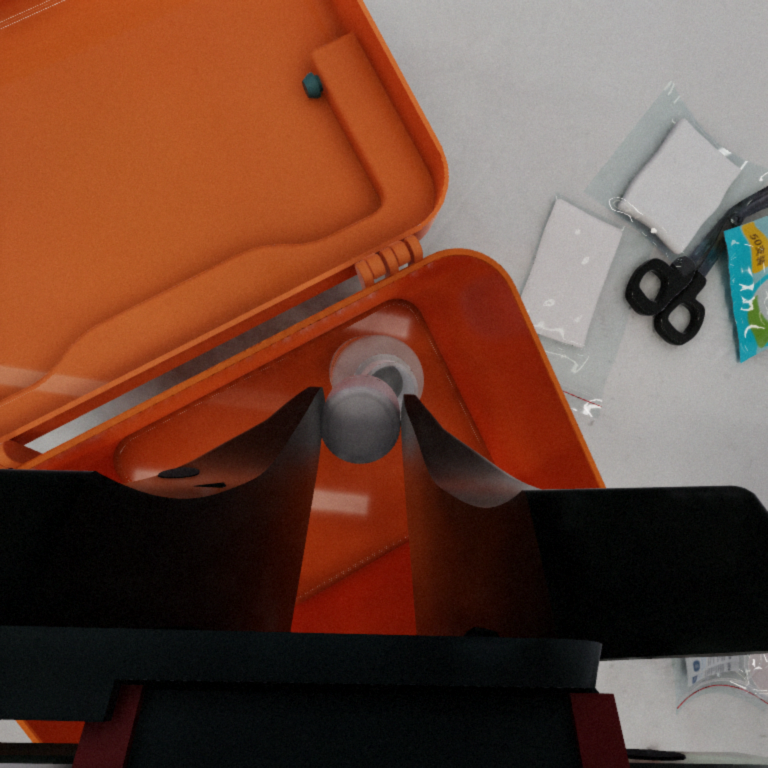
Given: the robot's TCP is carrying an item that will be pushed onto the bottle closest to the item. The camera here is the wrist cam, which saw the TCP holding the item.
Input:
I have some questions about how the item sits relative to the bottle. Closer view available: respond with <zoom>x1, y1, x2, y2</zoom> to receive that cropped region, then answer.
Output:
<zoom>270, 300, 490, 520</zoom>
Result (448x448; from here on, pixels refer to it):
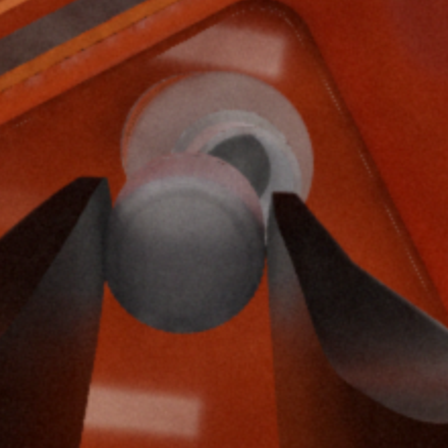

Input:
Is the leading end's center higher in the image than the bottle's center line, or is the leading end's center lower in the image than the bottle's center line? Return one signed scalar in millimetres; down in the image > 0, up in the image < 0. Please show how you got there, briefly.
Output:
Leading end at (188, 226), bottle at (245, 183)
Gap along the axis ≈ 10.5 mm
Pushed straight on, it lands at (182, 217)
Its miss has a component of 32.4 px down in the image
Scale that way ≈ 5.02 px/mm
Offset = 32.4 / 5.02 = 6.5 mm
Final answer: 6.5

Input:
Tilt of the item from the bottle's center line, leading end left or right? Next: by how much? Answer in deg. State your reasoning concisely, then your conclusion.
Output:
Leading end at (188, 226)
20 mm back along its center line: (182, 257)
If it were straight, that would be at (199, 246)
The difference has a component of 16.9 px left
At about 6.11 px/mm, that's 16.9 / 6.11 = 2.8 mm
Its rear end leans asin(2.8 / 20) = 8° that way, so its leading end points right
Final answer: Right, 8 degrees

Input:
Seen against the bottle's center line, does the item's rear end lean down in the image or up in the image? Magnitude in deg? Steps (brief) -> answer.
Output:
Leading end at (188, 226)
20 mm back along its center line: (182, 257)
If it were straight, that would be at (199, 246)
The difference has a component of 10.9 px down in the image
At about 6.04 px/mm, that's 10.9 / 6.04 = 1.8 mm
Its rear end leans asin(1.8 / 20) = 5° that way, so its leading end points up in the image
Final answer: Down, 5 degrees
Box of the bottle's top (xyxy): [188, 126, 301, 240]
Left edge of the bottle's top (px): (187, 184)
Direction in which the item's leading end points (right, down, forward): [-0.01, -0.19, 0.98]
